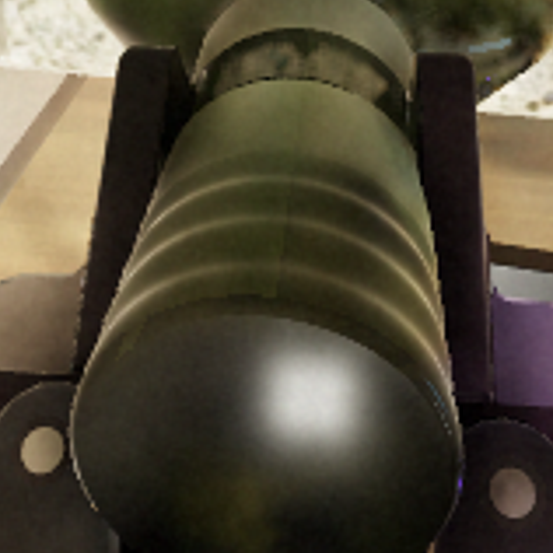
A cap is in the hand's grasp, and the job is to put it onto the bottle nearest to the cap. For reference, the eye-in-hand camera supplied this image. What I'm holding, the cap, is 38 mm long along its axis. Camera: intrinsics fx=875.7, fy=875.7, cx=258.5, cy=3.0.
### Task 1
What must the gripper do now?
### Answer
Shift the cap 2 mm nearer to the camera. Then push it straight on.
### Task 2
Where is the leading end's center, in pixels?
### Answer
(292, 197)
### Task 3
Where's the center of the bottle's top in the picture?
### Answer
(292, 181)
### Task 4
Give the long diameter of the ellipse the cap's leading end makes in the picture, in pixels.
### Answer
262 px
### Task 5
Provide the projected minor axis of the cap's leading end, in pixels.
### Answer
225 px
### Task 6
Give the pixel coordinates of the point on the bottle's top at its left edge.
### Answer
(176, 164)
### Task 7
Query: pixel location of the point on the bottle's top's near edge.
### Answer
(306, 75)
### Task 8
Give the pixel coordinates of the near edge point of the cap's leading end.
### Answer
(307, 79)
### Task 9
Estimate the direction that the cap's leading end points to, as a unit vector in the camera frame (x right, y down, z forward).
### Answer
[0.10, -0.34, 0.94]
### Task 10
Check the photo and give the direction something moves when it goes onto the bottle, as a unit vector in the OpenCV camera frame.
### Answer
[0.11, -0.35, 0.93]
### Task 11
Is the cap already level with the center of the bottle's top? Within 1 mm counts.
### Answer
yes
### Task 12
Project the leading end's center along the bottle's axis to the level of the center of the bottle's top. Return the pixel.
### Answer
(293, 194)
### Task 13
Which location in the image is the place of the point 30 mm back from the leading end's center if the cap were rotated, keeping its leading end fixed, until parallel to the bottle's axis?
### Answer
(268, 394)
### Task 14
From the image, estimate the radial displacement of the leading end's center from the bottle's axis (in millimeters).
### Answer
2 mm
